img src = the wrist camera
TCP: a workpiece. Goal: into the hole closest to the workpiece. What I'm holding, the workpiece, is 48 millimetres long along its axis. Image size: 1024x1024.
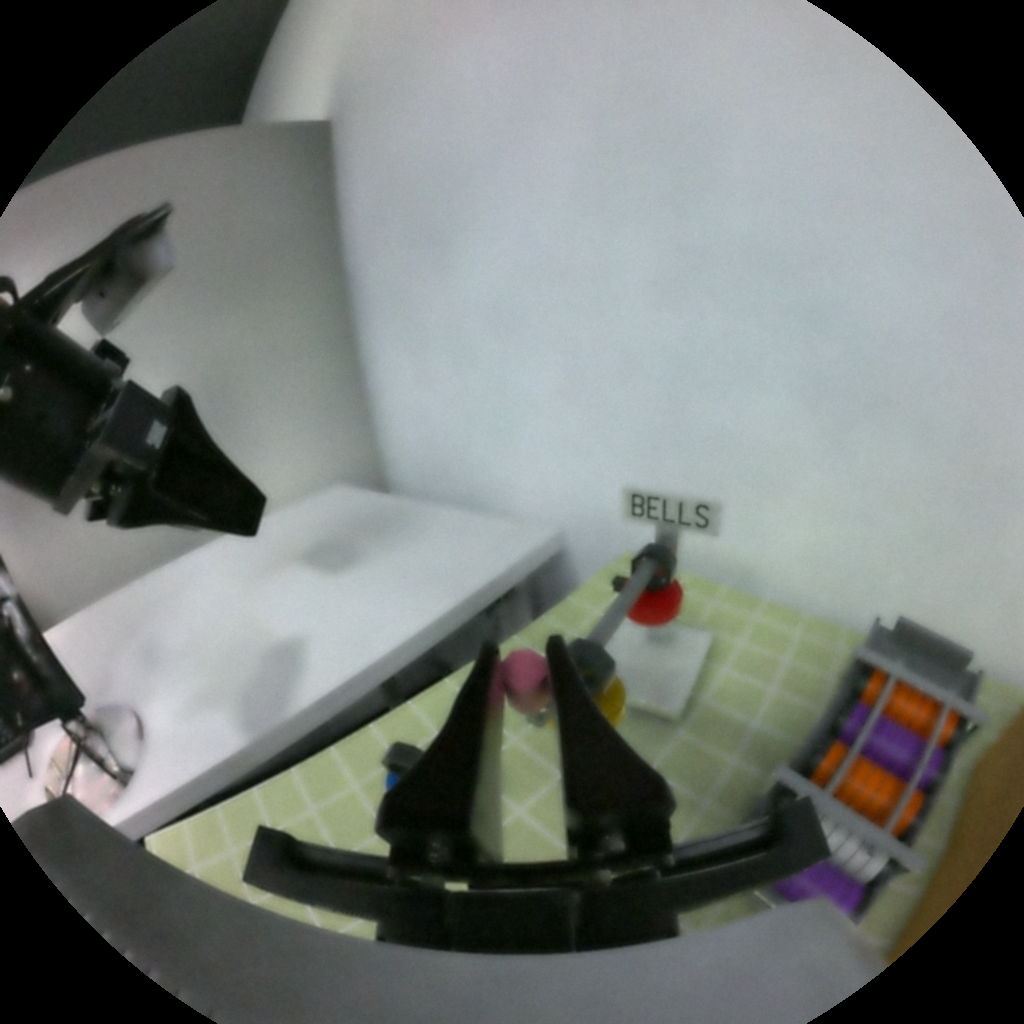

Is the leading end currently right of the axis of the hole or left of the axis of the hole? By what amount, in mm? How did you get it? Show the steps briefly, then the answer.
Leading end at x=532, y=719, hole at x=542, y=705
Gap along the axis ≈ 2.7 mm
Pushed straight in, it lands at x=532, y=723
Its miss has a component of 11.6 px left
Scale that way ≈ 2.3 px/mm
Offset = 11.6 / 2.3 = 5.0 mm
Answer: 5.0 mm left

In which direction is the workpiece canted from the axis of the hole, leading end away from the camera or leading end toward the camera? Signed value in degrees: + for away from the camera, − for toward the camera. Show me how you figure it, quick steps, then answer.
If it were straight, the workpiece would be seen about 36° from end-on
It's seen about 21° from end-on
Its rear end leans 36 - 21 = 15° toward the camera, so its leading end points away from the camera
Answer: 15

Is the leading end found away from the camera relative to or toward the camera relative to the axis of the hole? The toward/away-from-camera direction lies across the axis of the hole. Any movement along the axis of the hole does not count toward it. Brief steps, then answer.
Leading end at x=532, y=719, hole at x=542, y=705
Gap along the axis ≈ 2.7 mm
Pushed straight in, it lands at x=532, y=723
Its miss has a component of 16.4 px toward the camera
Scale that way ≈ 1.77 px/mm
Offset = 16.4 / 1.77 = 9.3 mm
Answer: toward

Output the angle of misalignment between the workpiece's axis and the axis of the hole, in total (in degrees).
15
